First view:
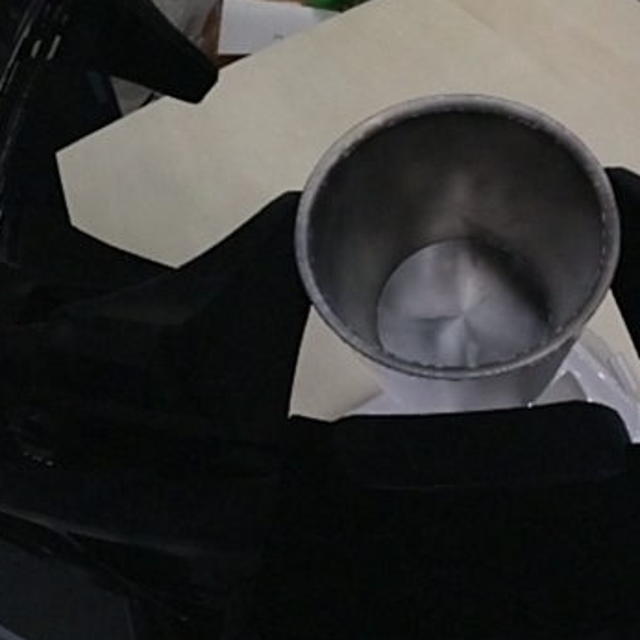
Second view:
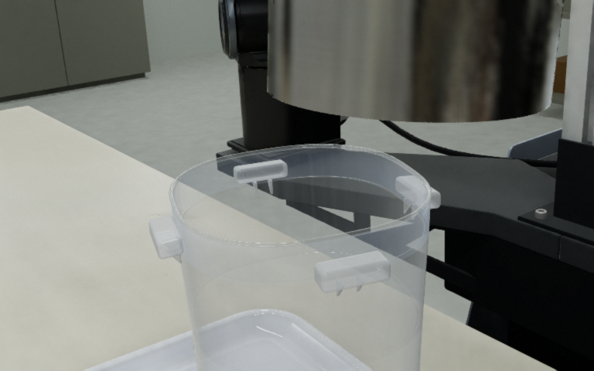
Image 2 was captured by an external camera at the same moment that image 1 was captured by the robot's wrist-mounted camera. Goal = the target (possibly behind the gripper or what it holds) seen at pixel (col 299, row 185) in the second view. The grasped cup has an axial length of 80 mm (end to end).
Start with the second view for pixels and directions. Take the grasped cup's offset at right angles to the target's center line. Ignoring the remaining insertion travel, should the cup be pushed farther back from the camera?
Yes.
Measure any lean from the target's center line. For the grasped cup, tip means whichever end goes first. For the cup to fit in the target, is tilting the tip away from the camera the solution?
Yes
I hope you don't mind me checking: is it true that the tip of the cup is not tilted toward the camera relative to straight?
No
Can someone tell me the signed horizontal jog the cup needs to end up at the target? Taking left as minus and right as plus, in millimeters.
-29 mm
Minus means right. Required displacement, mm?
29 mm
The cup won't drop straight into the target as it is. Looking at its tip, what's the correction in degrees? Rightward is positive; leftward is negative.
+3°
